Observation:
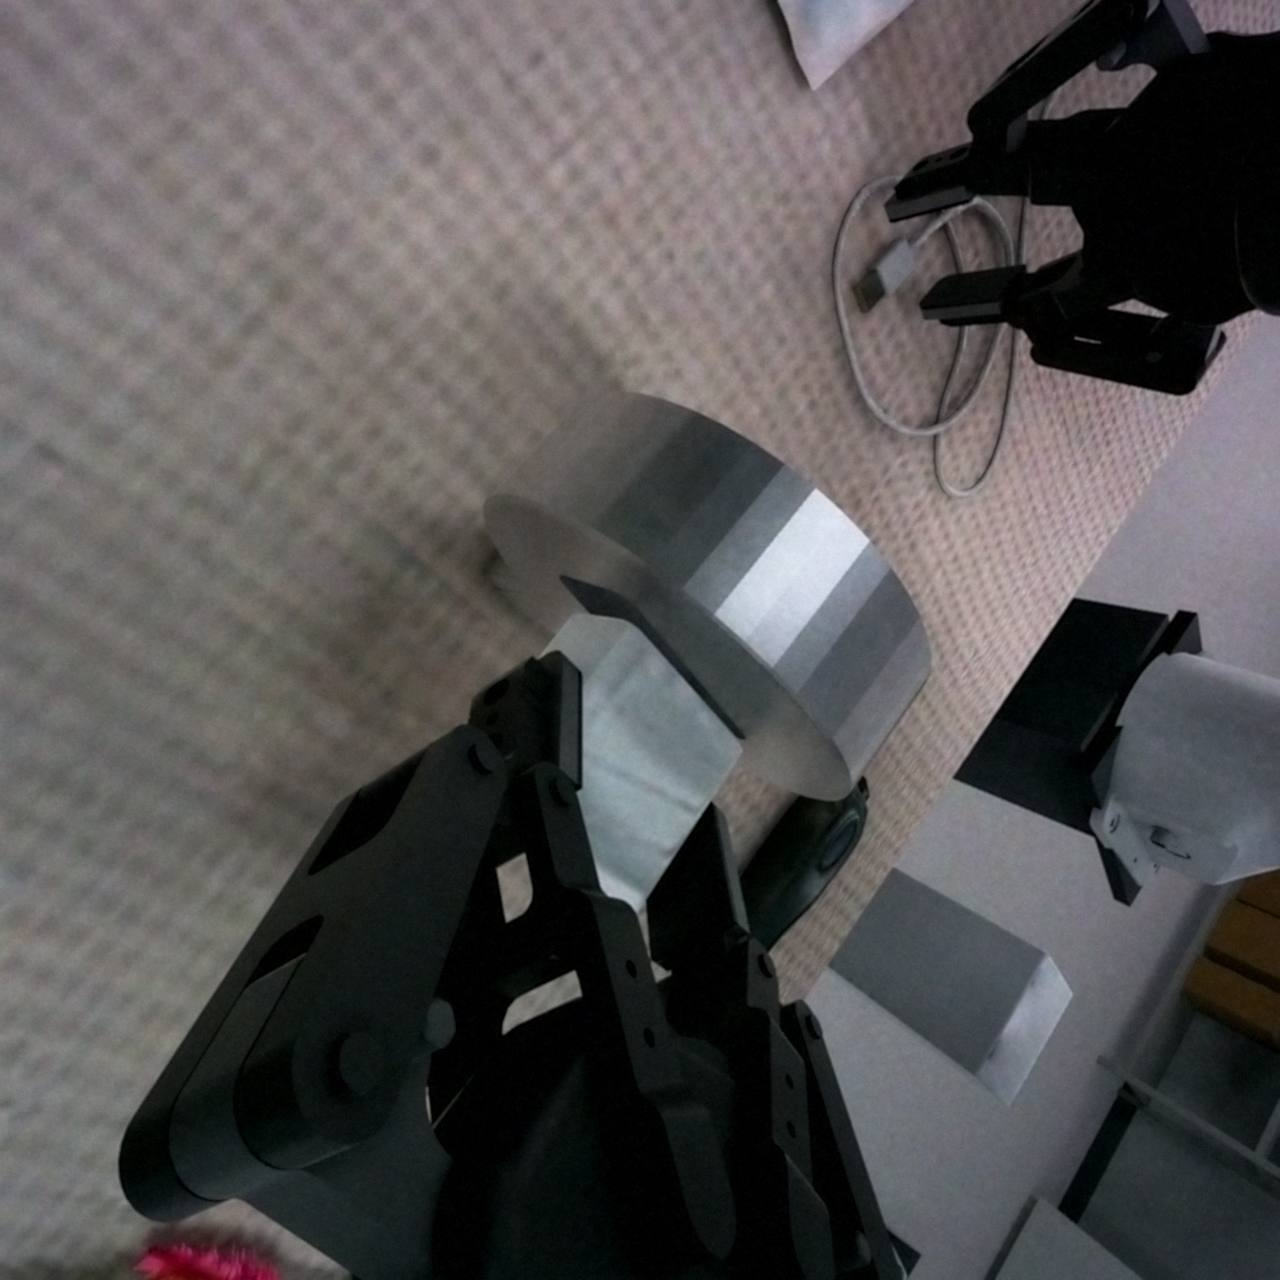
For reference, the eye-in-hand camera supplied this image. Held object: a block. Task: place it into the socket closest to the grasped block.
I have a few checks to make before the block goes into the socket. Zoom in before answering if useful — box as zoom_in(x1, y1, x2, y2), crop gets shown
zoom_in(510, 510, 850, 850)
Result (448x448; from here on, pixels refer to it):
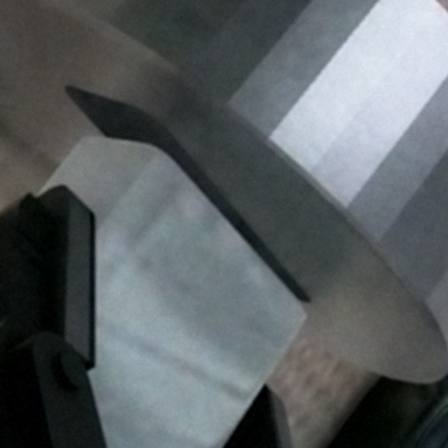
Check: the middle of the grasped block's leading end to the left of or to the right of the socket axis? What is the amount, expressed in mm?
4.8 mm right
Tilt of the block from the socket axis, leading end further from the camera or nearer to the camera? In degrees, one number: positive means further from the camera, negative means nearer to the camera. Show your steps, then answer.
If it were straight, the block would be seen about 78° from end-on
It's seen about 73° from end-on
Its rear end leans 78 - 73 = 5° nearer to the camera, so its leading end points further from the camera
Answer: 5
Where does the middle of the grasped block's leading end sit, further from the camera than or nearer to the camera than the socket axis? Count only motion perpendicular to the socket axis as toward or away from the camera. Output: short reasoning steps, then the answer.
Leading end at (199,225), socket at (189,197)
Gap along the axis ≈ 2.5 mm
Pushed straight in, it lands at (207,215)
Its miss has a component of 3.1 px further from the camera
Scale that way ≈ 1.17 px/mm
Offset = 3.1 / 1.17 = 2.6 mm
Answer: Further
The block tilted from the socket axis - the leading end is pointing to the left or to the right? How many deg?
3 degrees left
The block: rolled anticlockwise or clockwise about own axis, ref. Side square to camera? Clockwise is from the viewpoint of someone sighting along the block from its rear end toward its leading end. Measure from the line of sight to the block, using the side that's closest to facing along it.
Clockwise
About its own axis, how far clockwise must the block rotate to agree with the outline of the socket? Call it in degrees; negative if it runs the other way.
4
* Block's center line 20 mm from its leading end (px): (138,310)
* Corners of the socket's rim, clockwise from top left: (54,80), (153,111), (321,310), (216,259)
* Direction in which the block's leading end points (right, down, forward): [0.57, -0.76, 0.32]
